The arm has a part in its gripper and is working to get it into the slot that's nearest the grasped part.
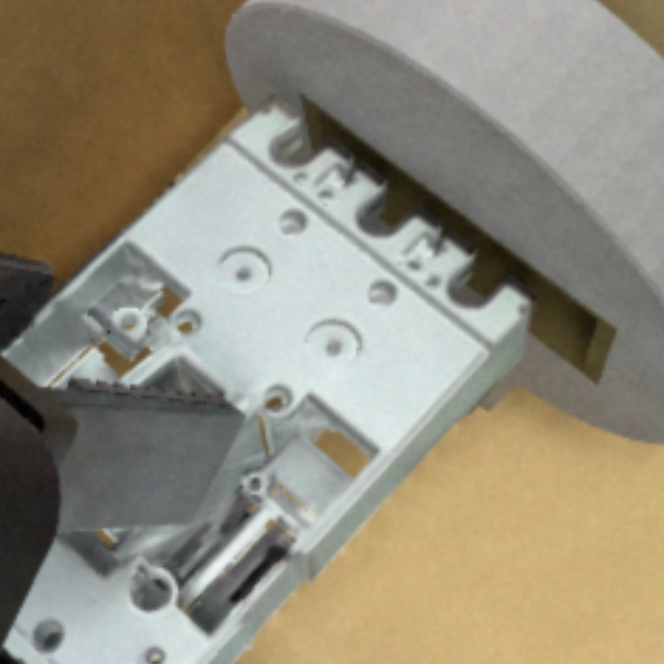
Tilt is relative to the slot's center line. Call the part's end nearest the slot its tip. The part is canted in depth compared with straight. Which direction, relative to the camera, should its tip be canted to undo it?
Toward the camera

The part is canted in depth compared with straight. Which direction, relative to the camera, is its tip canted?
Away from the camera

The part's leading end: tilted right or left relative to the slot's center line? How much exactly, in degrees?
2° right

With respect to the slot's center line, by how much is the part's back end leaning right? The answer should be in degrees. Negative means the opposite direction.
-2

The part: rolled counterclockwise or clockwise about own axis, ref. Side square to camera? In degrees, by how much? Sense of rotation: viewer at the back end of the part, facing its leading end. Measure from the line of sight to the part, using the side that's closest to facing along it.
18° counterclockwise

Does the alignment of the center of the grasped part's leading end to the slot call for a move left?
No

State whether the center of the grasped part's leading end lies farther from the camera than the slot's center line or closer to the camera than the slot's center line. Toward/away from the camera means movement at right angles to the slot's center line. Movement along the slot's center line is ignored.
Farther

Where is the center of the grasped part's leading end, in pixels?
(399, 228)

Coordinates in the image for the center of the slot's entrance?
(452, 242)

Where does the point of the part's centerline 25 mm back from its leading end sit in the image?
(324, 303)

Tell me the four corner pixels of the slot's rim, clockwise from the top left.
(316, 108), (597, 319), (582, 370), (330, 177)

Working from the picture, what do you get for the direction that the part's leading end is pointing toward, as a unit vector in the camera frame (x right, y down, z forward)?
[0.65, -0.68, 0.35]

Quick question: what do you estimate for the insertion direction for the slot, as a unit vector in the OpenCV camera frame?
[0.64, -0.72, 0.26]

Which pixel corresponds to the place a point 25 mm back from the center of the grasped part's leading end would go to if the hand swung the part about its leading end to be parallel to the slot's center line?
(325, 308)

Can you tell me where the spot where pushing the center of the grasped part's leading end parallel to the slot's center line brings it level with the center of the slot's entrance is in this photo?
(412, 214)

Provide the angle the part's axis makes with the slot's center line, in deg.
6

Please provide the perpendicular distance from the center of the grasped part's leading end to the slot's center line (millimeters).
11.9
